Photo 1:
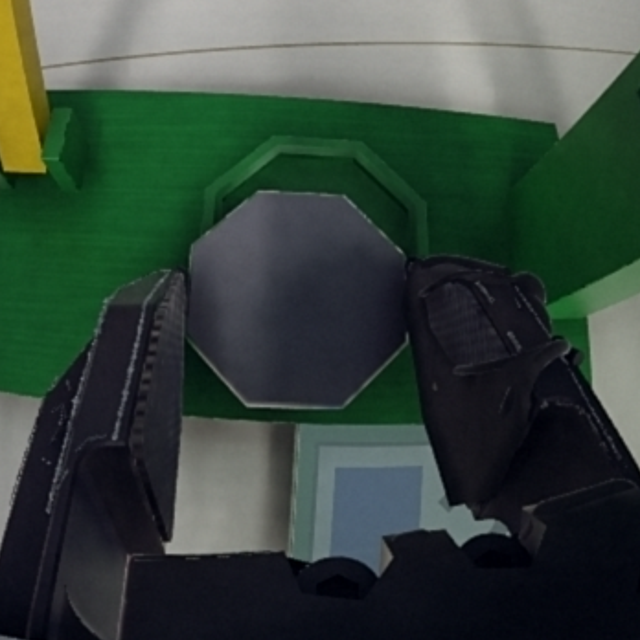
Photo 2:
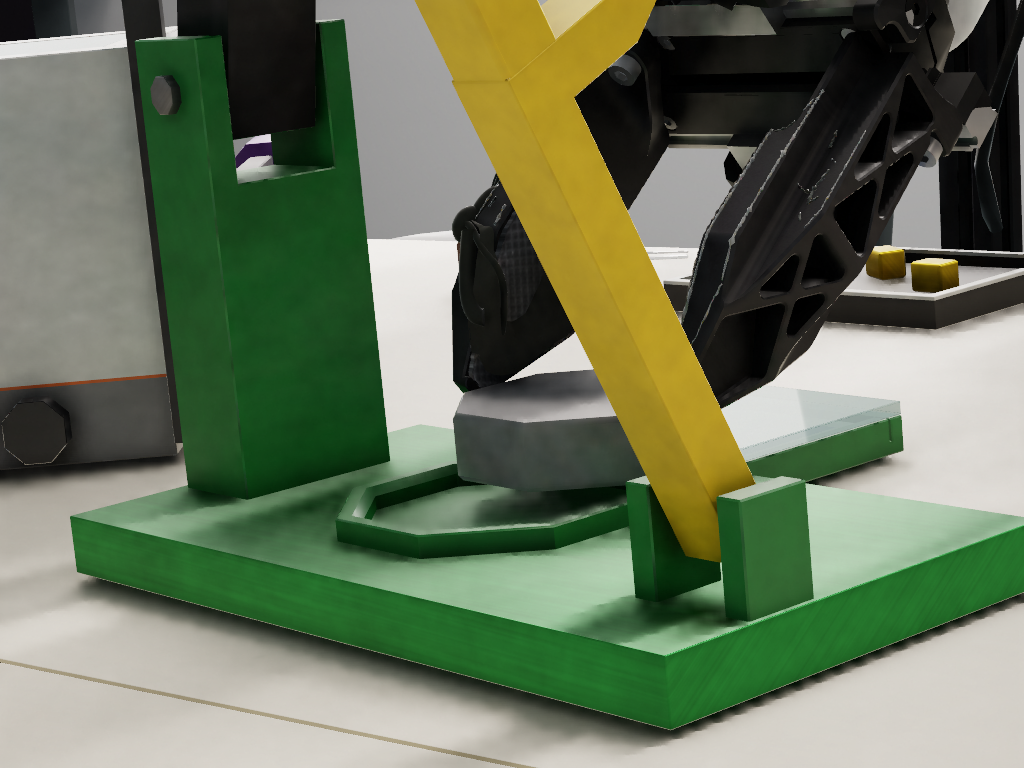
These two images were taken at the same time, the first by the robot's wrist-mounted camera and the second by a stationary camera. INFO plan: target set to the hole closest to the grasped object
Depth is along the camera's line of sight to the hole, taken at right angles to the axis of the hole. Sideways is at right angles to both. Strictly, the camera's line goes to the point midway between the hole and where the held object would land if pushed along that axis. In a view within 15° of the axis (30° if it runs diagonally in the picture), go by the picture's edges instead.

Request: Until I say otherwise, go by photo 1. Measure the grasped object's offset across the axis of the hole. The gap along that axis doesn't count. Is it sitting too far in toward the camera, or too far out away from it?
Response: Too far in toward the camera
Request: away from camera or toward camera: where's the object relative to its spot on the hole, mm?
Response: toward camera, 17 mm
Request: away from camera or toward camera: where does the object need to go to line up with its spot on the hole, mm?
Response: away from camera, 17 mm
